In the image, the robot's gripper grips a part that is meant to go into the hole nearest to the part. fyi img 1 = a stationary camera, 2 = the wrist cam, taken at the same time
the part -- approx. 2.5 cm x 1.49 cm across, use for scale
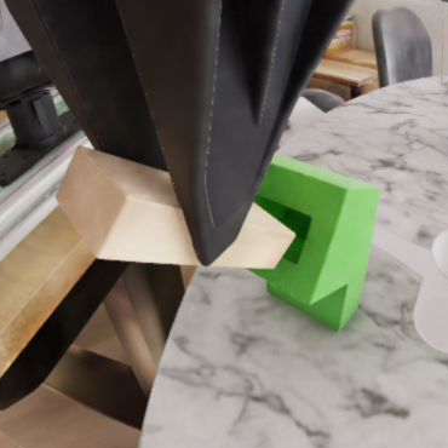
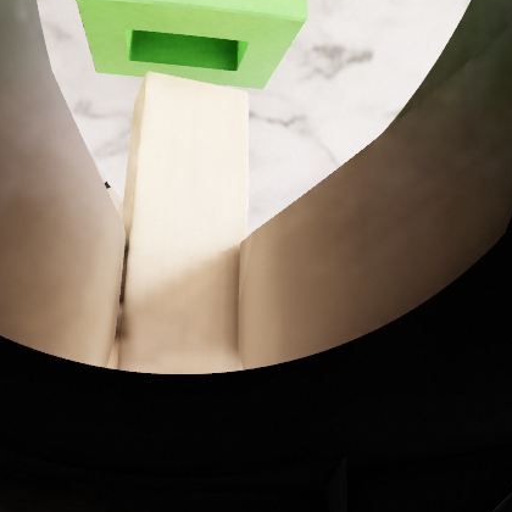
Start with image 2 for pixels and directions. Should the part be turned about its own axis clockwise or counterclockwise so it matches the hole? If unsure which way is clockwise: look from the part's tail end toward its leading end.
counterclockwise
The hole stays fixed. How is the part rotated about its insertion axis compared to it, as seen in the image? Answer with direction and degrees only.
clockwise 12 degrees
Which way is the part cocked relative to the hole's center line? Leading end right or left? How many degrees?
1° left
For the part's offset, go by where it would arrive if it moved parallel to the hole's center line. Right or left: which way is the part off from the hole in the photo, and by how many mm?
Right, 2.2 mm
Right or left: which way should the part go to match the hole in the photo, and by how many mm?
Left, 2.2 mm
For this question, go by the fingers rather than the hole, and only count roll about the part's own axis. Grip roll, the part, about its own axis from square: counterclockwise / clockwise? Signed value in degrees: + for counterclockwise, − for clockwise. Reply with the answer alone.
-12
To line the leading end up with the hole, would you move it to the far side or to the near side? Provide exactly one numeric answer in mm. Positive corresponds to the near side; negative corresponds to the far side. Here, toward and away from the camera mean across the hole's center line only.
0.1
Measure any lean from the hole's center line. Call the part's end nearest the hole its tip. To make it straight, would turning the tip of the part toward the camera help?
Yes
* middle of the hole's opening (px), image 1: (273, 227)
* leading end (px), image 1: (260, 232)
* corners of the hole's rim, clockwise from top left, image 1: (250, 191), (312, 217), (297, 265), (239, 235)
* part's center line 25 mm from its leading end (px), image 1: (221, 224)
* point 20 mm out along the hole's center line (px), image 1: (242, 232)
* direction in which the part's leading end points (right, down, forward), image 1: [0.67, 0.16, 0.72]
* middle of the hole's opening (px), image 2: (184, 51)
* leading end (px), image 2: (189, 95)
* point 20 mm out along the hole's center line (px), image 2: (178, 127)
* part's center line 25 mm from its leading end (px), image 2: (184, 191)
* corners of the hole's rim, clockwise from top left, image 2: (124, 29), (249, 41), (236, 71), (128, 60)
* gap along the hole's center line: 11.6 mm
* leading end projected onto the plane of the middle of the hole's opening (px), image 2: (193, 52)
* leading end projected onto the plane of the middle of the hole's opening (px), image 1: (278, 229)
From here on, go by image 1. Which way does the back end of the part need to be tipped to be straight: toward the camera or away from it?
The back end needs to be tipped away from the camera.
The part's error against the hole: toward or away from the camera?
Toward
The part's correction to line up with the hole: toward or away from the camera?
Away
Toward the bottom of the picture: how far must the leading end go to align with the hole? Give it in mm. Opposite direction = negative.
-1.1
